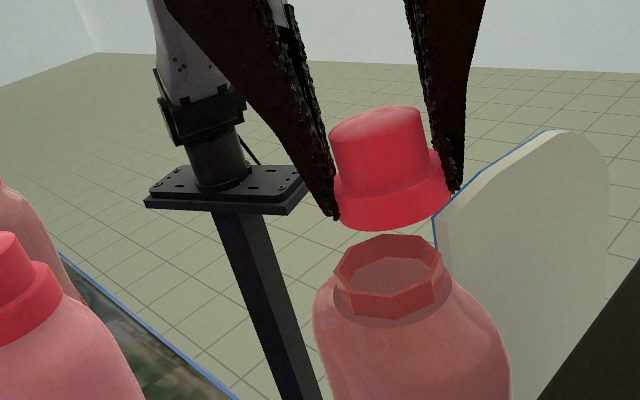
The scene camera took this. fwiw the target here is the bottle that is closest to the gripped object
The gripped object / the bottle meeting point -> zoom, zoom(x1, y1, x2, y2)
zoom(220, 40, 540, 360)
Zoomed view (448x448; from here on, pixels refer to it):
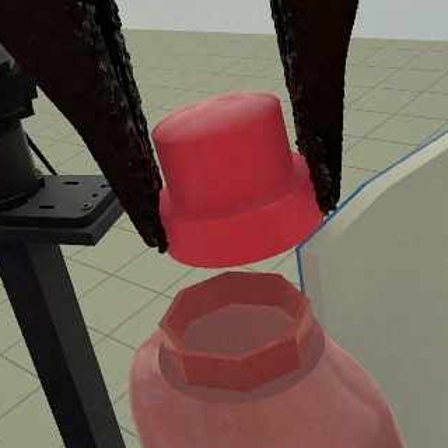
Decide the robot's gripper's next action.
Swing the gripped object's upper end 3.6° right and 3.6° to the near side, pivoting on its bottom. Shift the gripped object 5.6 mm left and 23.4 mm to the near side. Then push it straight on.
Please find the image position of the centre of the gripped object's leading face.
(243, 224)
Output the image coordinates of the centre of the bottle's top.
(233, 311)
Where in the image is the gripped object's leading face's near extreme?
(251, 263)
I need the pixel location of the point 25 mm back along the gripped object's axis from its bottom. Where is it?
(215, 122)
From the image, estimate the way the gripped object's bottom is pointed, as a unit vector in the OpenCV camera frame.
[0.29, 0.87, 0.40]
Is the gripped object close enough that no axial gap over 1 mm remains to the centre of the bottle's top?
no
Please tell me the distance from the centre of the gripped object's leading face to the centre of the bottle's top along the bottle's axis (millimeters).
5.9 mm
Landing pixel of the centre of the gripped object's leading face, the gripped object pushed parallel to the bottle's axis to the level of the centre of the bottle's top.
(247, 247)
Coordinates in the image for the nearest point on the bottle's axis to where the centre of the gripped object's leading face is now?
(228, 287)
